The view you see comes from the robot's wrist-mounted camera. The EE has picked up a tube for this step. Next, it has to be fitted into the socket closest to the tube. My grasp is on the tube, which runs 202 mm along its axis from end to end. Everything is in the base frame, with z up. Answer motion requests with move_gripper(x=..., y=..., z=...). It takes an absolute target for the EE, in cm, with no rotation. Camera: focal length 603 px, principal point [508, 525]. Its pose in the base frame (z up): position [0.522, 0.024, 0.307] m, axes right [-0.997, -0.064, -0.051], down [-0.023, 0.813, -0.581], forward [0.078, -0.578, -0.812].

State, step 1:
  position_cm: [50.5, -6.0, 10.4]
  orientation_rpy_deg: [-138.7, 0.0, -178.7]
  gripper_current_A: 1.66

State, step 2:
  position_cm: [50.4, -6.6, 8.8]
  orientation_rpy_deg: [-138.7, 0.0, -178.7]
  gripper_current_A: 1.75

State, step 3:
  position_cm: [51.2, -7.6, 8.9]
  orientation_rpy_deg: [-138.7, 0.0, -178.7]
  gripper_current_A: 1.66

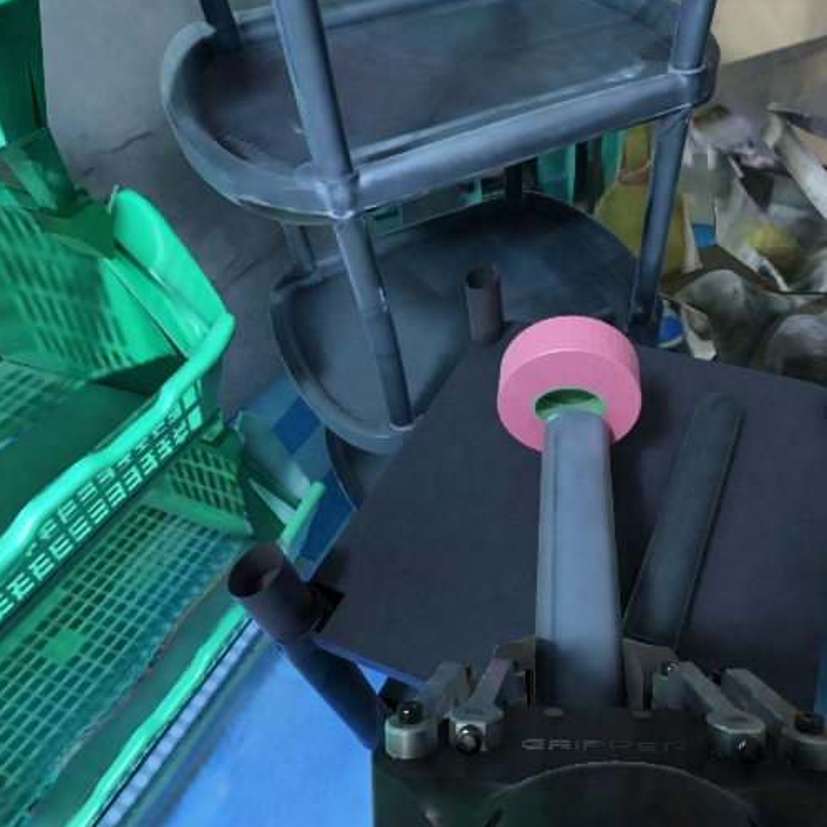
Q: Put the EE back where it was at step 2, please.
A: move_gripper(x=50.4, y=-6.6, z=8.8)
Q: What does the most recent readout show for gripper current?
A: 1.66 A
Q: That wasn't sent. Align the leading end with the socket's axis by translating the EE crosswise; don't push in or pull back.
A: move_gripper(x=51.6, y=-7.6, z=9.9)
